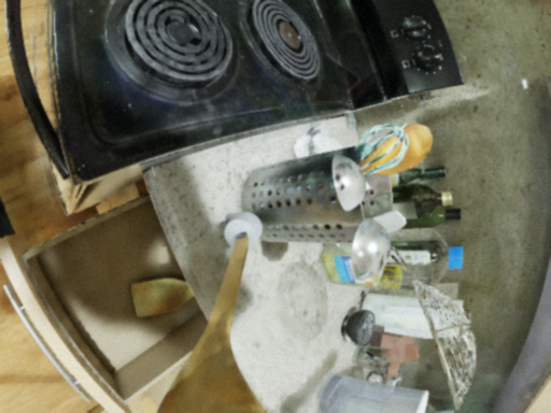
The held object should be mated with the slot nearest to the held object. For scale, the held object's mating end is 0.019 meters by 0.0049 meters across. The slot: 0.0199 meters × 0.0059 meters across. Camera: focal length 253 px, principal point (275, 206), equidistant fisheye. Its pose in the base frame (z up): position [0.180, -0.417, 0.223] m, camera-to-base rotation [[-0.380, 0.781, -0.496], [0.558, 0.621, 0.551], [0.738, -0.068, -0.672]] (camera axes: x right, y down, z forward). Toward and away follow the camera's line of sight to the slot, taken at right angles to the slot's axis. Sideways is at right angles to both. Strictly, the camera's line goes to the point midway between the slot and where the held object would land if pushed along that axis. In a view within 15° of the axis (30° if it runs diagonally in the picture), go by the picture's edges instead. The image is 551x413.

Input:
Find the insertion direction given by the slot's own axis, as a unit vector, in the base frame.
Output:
[-0.76, 0.47, -0.46]
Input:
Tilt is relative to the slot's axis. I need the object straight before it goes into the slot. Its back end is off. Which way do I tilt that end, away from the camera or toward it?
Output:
Away from the camera.
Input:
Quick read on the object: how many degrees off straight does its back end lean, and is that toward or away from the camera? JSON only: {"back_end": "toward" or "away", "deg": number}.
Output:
{"back_end": "toward", "deg": 14}
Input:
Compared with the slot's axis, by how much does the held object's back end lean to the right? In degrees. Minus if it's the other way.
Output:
7
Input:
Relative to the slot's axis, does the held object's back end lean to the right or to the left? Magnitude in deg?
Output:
7° right
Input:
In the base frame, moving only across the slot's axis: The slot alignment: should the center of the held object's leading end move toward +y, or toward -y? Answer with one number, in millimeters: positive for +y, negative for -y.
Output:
-4.1
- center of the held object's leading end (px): (243, 238)
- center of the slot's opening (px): (239, 235)
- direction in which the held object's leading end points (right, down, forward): [-0.04, -0.18, 0.98]
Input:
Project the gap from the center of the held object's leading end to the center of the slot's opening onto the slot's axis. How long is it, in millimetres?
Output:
Can't tell exactly at this size: probably 0 to 21 mm. A closer look would settle it.
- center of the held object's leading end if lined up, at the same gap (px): (238, 236)
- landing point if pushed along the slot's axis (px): (244, 237)
